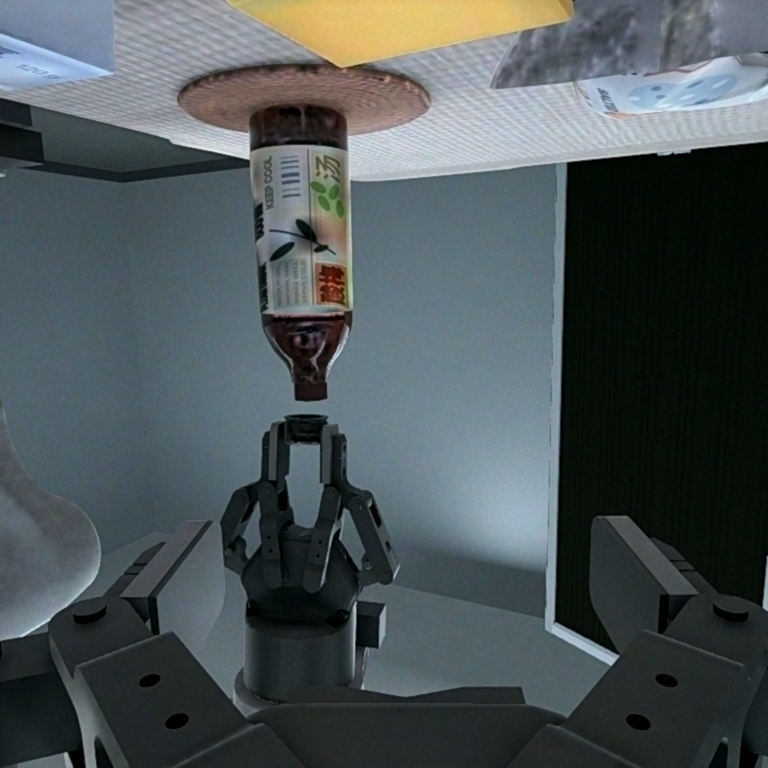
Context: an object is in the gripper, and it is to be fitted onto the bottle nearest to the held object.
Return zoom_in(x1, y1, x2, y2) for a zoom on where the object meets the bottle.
zoom_in(240, 370, 340, 470)
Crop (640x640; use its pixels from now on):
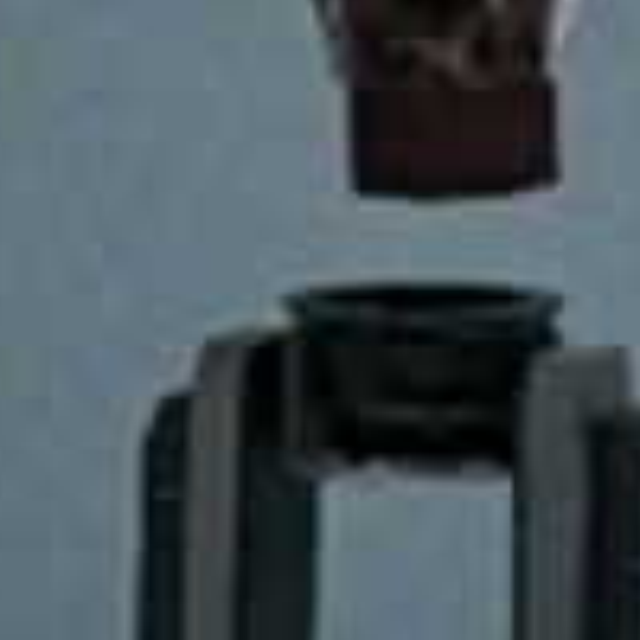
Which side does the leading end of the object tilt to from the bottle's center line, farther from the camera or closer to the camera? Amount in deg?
6° farther
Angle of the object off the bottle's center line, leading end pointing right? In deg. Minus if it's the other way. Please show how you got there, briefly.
Leading end at [424, 297]
10 mm back along its center line: [423, 391]
If it were straight, that would be at [428, 389]
The difference has a component of 5.0 px left
At about 9.51 px/mm, that's 5.0 / 9.51 = 0.5 mm
Its back end leans asin(0.5 / 10) = 3° that way, so its leading end points right
Final answer: +3
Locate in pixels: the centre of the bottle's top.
[454, 182]
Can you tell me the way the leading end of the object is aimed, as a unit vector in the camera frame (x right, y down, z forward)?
[0.02, -1.00, -0.07]
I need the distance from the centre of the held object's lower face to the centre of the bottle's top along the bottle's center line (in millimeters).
9.4
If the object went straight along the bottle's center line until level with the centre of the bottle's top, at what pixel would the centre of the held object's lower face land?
[419, 210]
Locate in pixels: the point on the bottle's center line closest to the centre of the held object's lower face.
[458, 266]
